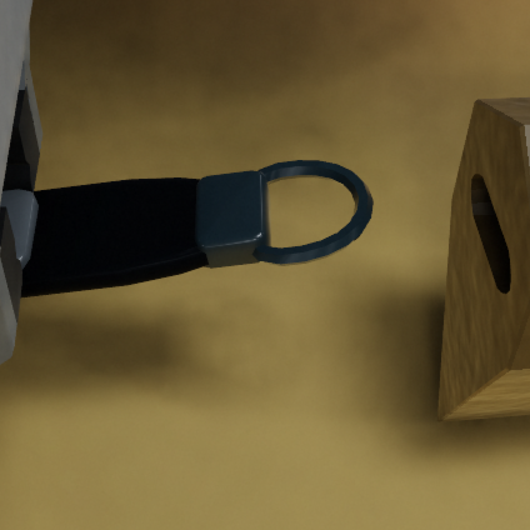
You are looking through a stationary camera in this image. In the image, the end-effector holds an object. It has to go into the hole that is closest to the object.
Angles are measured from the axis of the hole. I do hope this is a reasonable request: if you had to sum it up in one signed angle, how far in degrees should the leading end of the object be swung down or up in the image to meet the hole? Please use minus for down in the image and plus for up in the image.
-4°
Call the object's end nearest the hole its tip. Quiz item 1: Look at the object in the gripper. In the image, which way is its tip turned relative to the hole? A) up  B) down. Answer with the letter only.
A
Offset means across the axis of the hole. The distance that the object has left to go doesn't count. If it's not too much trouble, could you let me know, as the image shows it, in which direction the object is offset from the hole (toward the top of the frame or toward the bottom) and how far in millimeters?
Toward the top of the frame, 5.5 mm
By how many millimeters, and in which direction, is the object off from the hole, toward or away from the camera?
4.4 mm away from the camera
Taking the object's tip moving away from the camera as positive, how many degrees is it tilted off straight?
-13°
